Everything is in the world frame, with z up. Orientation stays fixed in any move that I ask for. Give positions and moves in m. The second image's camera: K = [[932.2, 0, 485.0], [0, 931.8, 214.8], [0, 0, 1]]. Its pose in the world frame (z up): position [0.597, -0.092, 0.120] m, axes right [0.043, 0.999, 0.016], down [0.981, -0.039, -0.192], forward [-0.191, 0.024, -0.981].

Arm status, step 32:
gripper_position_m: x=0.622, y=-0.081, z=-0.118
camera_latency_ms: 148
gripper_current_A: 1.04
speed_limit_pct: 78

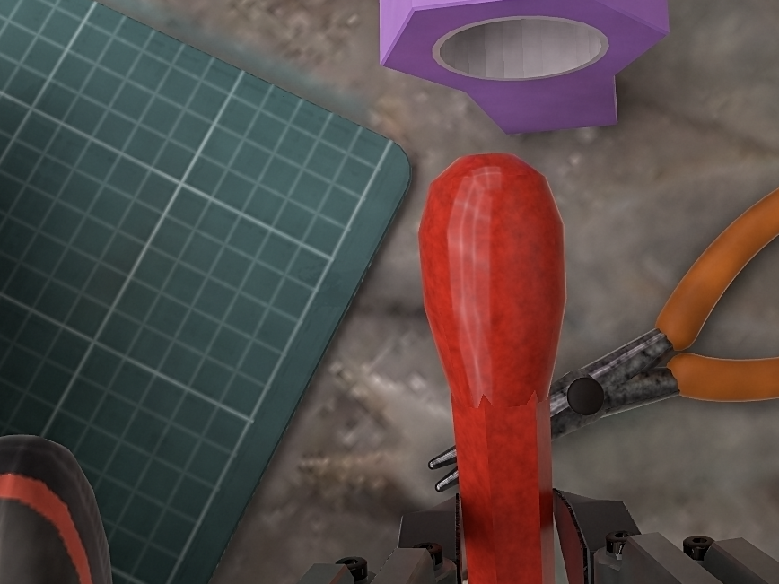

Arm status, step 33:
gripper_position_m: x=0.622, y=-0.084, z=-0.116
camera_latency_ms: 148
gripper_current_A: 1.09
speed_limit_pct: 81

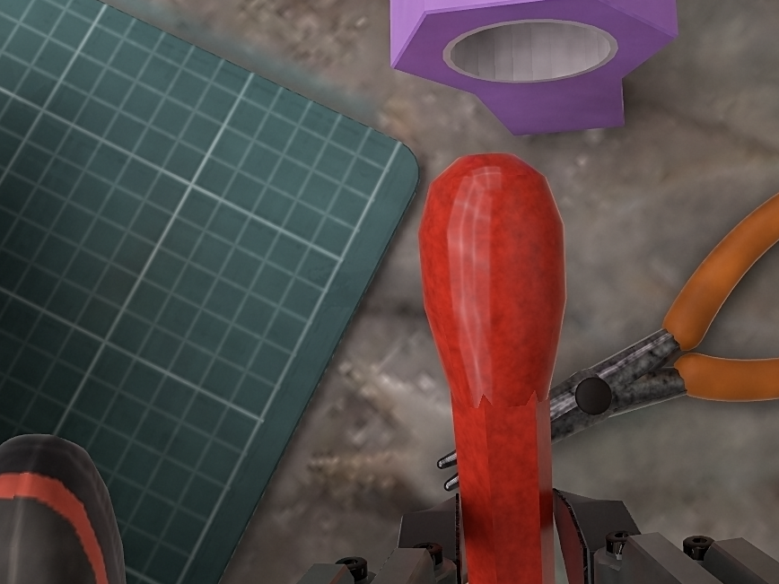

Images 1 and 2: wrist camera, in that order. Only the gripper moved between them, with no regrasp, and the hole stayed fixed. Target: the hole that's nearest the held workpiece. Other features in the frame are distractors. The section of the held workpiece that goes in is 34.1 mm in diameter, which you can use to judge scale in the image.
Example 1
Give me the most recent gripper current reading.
1.09 A
